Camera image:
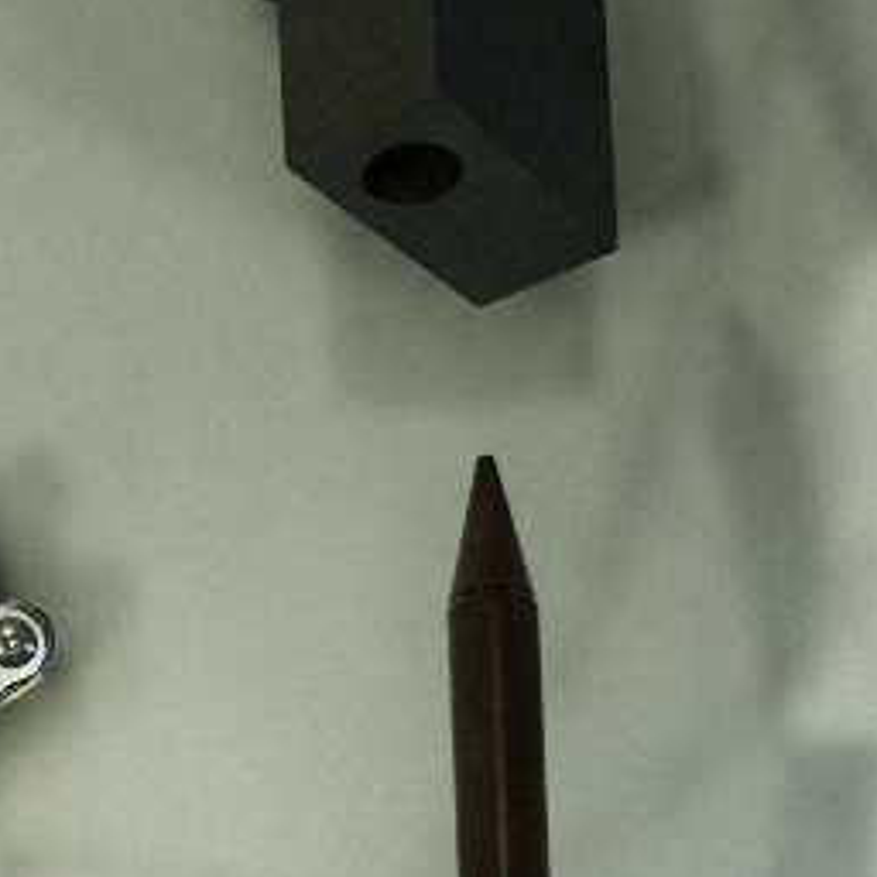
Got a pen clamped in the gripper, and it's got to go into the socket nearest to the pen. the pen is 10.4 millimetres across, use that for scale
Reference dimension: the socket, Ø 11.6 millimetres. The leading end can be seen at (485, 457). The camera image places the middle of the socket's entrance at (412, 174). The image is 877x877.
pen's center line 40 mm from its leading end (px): (500, 812)
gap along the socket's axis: 34 mm
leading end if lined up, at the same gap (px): (426, 466)
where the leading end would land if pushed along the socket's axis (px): (470, 163)
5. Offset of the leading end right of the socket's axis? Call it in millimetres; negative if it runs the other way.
7
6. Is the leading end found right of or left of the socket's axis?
right
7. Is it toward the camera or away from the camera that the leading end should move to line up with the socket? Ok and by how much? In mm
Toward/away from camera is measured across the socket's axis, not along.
away, 1 mm
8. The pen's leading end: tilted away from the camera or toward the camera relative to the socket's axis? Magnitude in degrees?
toward, 1°
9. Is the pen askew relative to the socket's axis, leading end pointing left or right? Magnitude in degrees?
0°
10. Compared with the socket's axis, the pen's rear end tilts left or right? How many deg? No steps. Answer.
0°
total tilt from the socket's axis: 1°
